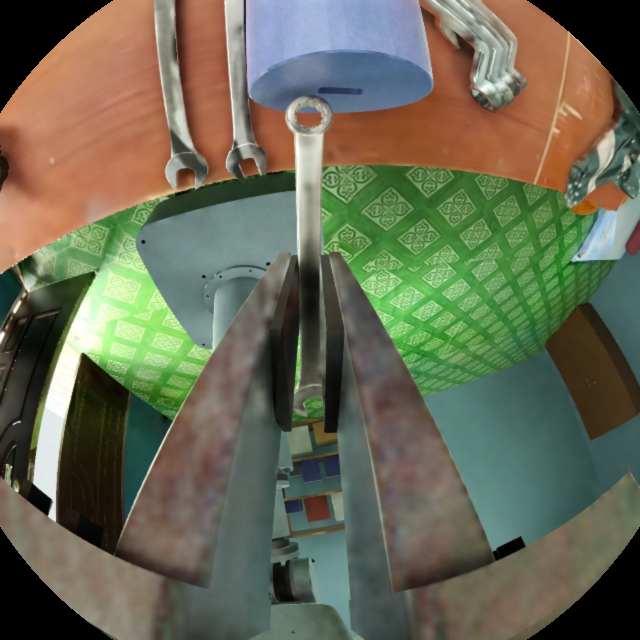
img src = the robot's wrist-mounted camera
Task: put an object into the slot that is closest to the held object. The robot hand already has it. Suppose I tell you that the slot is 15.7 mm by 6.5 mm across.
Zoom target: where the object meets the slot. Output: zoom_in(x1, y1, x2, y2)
zoom_in(200, 0, 420, 220)
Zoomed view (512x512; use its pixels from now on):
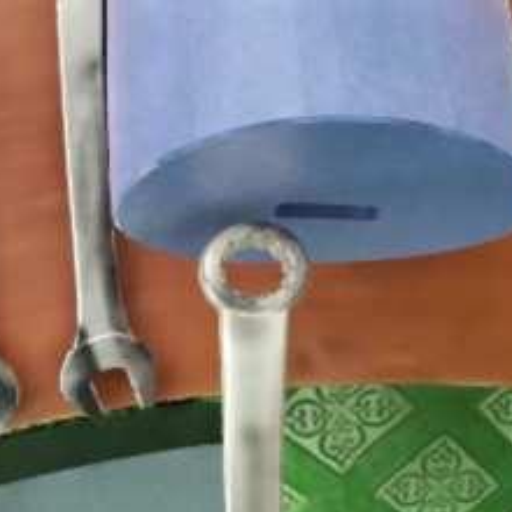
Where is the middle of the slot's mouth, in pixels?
x=328, y=211
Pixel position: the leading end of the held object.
x=254, y=224
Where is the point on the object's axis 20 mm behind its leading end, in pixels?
x=254, y=353
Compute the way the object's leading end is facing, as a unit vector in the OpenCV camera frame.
[0.00, -0.88, -0.47]
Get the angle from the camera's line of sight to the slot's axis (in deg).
69
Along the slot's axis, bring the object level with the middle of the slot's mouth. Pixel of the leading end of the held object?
x=252, y=206
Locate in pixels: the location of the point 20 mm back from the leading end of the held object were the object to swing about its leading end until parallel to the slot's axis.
x=263, y=353
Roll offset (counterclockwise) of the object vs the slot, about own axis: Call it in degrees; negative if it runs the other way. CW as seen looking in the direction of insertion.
+1
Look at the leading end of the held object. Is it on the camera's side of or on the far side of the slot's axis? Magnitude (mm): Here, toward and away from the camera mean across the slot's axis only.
4 mm to the camera's side
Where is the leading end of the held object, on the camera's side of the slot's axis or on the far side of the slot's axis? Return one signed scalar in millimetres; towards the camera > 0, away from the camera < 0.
+4
